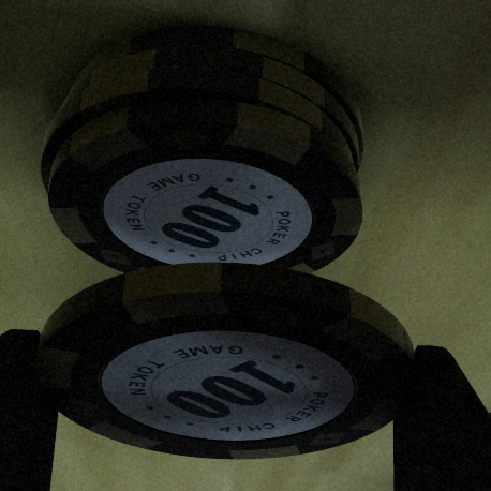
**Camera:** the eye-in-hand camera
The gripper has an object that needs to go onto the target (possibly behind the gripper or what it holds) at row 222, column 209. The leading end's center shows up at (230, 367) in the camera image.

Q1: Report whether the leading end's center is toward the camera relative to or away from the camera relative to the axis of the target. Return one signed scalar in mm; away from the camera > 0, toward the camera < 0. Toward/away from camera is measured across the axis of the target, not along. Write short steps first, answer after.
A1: Leading end at (230, 367), target at (209, 222)
Gap along the axis ≈ 22.5 mm
Pushed straight on, it lands at (235, 195)
Its miss has a component of 27.8 px toward the camera
Scale that way ≈ 4.31 px/mm
Offset = 27.8 / 4.31 = 6.5 mm
Final answer: -6.5
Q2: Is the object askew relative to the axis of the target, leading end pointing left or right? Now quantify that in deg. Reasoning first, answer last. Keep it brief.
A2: Leading end at (230, 367)
10 mm back along its center line: (226, 453)
If it were straight, that would be at (228, 456)
The difference has a component of 1.6 px left
At about 9.7 px/mm, that's 1.6 / 9.7 = 0.2 mm
Its rear end leans asin(0.2 / 10) = 1° that way, so its leading end points right
Final answer: Right, 1°
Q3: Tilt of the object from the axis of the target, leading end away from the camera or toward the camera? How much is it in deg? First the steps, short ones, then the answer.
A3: Leading end at (230, 367)
10 mm back along its center line: (226, 453)
If it were straight, that would be at (228, 456)
The difference has a component of 2.7 px toward the camera
At about 2.4 px/mm, that's 2.7 / 2.4 = 1.1 mm
Its rear end leans asin(1.1 / 10) = 6° that way, so its leading end points away from the camera
Final answer: Away, 6°
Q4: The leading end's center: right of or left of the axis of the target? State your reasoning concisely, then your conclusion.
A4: Leading end at (230, 367), target at (209, 222)
Gap along the axis ≈ 22.5 mm
Pushed straight on, it lands at (235, 195)
Its miss has a component of 25.6 px right
Scale that way ≈ 7.94 px/mm
Offset = 25.6 / 7.94 = 3.2 mm
Final answer: Right
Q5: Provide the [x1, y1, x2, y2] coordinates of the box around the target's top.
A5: [49, 120, 364, 291]
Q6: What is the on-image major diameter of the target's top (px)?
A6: 316 px
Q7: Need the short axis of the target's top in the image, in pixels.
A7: 167 px
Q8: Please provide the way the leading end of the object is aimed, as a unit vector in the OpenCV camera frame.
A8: [-0.01, -0.85, 0.53]
